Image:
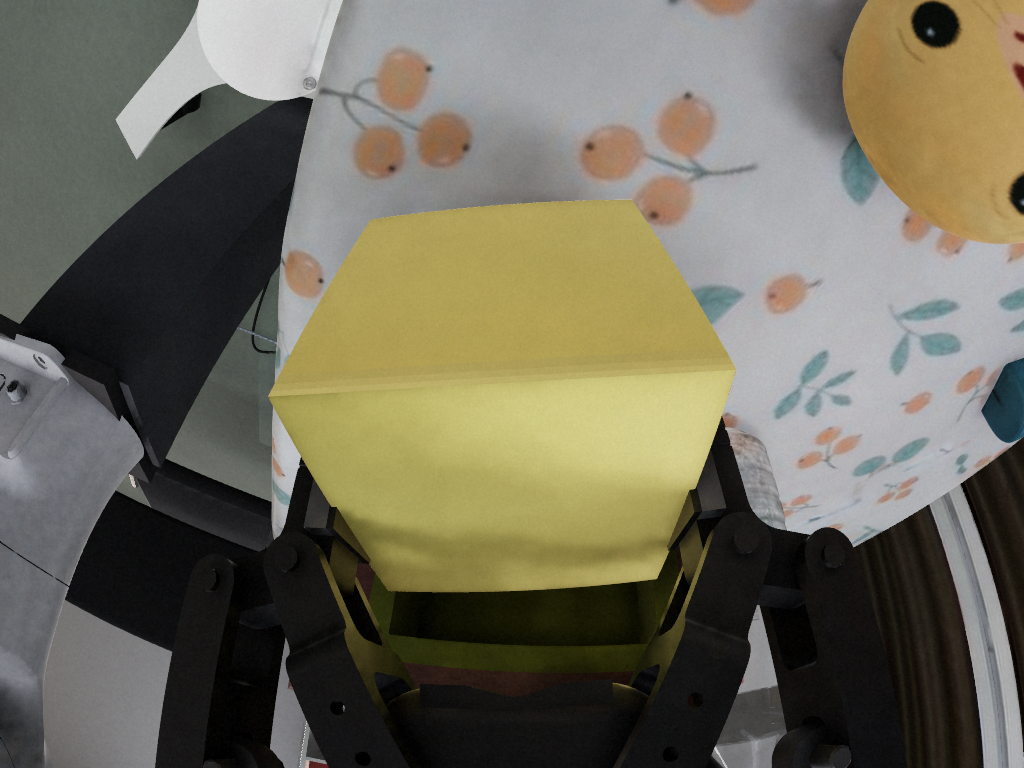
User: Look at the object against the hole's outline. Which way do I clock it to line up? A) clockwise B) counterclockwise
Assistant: A

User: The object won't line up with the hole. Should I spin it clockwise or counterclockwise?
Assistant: Spin it 4° clockwise.

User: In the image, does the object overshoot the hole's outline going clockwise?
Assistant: No.

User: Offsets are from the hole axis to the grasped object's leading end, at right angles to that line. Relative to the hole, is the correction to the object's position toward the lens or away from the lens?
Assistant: Toward the lens

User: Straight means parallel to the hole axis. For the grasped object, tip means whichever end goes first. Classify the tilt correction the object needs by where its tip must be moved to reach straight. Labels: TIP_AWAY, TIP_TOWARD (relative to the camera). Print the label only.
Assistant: TIP_AWAY

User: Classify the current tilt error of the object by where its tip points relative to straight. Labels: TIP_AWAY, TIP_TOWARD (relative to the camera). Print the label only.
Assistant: TIP_TOWARD
